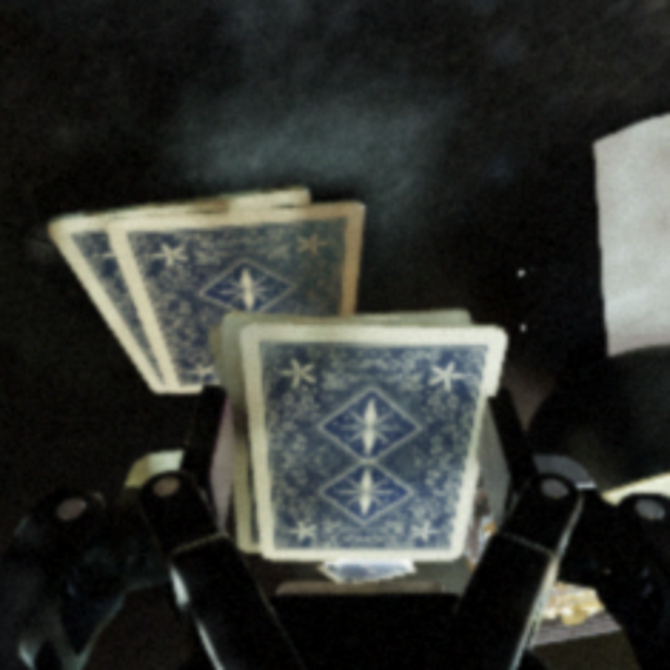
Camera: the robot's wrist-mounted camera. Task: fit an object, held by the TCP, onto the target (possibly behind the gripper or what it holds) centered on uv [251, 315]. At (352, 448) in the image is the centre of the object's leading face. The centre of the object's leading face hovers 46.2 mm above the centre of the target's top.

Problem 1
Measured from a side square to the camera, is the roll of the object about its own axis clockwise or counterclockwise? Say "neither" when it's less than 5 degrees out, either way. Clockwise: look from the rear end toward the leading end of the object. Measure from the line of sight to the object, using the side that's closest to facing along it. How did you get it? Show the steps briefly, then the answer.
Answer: Across its leading end, its midline runs from (230, 448) to (472, 448)
Square to the camera, that would run from (230, 449) to (472, 448)
So it's rolled about 0°
Answer: neither
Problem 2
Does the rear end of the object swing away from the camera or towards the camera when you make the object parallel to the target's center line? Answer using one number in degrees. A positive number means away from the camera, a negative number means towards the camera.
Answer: 24
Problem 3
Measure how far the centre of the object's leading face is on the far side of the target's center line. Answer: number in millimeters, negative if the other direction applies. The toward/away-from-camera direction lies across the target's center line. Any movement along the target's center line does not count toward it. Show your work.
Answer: Leading end at (352, 448), target at (251, 315)
Gap along the axis ≈ 46.2 mm
Pushed straight on, it lands at (330, 312)
Its miss has a component of 6.7 px away from the camera
Scale that way ≈ 1.86 px/mm
Offset = 6.7 / 1.86 = 3.6 mm
Answer: 3.6
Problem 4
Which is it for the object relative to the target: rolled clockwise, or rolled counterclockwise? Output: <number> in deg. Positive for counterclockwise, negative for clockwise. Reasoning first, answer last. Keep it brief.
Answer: Across its leading end, its midline runs from (230, 448) to (472, 448)
Matched to the target, that would run from (229, 446) to (472, 450)
So it's rolled about 1° counterclockwise
Answer: 1
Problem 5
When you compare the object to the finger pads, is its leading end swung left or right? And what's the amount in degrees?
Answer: Can't tell exactly from this view: probably between 16 degrees left and 22 degrees right. I'd look again from closer, or from another side.
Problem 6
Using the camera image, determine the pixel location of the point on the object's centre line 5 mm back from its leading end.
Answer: (352, 461)
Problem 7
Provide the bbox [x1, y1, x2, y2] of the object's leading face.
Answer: [215, 309, 470, 550]
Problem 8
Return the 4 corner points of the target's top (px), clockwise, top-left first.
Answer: (100, 219), (366, 202), (348, 376), (169, 395)
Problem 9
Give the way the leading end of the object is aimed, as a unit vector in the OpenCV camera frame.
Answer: [-0.02, -0.66, 0.75]
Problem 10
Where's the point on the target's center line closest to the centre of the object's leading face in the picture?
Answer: (265, 455)
